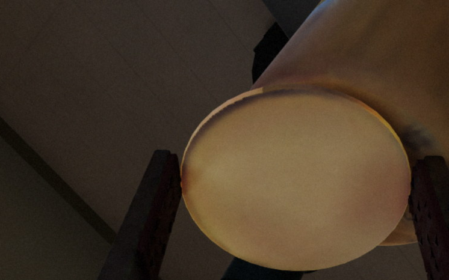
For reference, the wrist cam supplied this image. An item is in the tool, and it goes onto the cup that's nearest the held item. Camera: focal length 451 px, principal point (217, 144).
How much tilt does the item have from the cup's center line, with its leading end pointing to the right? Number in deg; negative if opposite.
-18
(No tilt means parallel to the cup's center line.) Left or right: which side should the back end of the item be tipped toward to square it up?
Left
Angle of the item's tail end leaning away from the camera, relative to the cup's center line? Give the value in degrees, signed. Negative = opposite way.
-20
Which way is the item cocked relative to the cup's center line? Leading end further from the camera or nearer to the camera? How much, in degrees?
Further, 20°
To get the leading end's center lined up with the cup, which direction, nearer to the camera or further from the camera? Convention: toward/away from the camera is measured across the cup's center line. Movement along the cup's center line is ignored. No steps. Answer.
Further
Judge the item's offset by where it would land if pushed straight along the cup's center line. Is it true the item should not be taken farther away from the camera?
No
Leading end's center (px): (290, 185)
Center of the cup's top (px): (334, 176)
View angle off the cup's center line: 50°
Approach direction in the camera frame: [0.50, -0.64, 0.58]
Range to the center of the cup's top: 16.6 cm
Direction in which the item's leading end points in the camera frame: [0.15, -0.52, 0.84]
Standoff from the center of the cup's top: 18 mm
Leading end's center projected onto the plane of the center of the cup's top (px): (311, 150)
